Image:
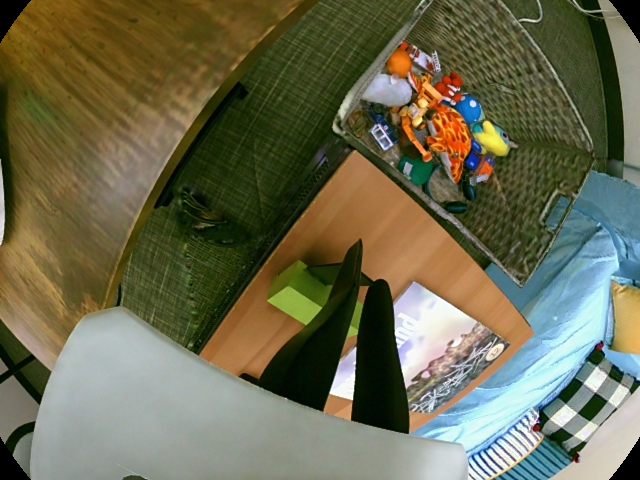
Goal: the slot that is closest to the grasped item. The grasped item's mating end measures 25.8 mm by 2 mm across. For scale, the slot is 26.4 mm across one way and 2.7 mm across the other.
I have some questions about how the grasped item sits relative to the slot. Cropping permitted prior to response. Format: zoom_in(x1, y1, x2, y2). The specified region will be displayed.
zoom_in(260, 180, 370, 290)
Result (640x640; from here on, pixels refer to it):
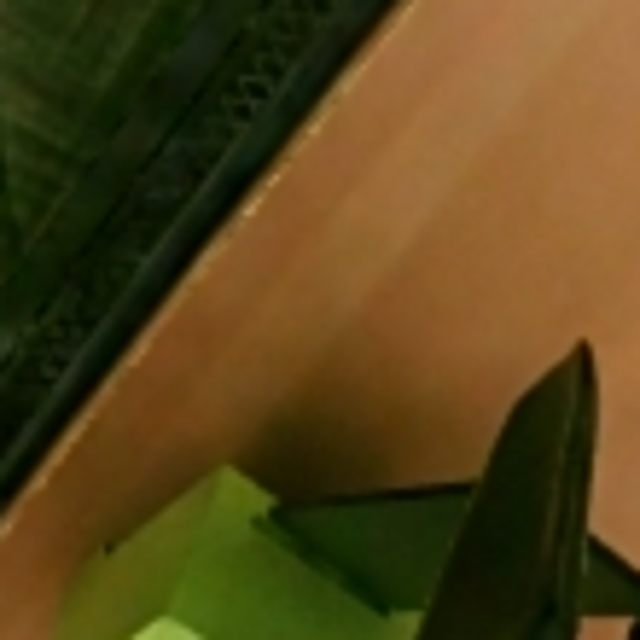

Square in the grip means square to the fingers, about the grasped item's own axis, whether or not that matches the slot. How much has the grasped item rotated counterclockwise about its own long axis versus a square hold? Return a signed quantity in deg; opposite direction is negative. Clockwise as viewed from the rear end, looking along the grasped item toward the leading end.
0

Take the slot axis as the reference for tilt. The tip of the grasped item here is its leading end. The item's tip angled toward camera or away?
away

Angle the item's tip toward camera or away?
toward

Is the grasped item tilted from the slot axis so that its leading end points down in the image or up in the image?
Up

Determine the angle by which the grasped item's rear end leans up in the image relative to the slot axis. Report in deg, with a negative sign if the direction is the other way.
-13
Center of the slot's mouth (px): [322, 567]
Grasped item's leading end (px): [331, 558]
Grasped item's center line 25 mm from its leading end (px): [413, 556]
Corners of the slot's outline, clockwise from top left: [255, 511], [392, 607], [388, 621], [250, 524]
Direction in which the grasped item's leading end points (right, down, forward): [-0.44, 0.14, 0.89]
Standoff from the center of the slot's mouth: 2 mm
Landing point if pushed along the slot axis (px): [323, 564]
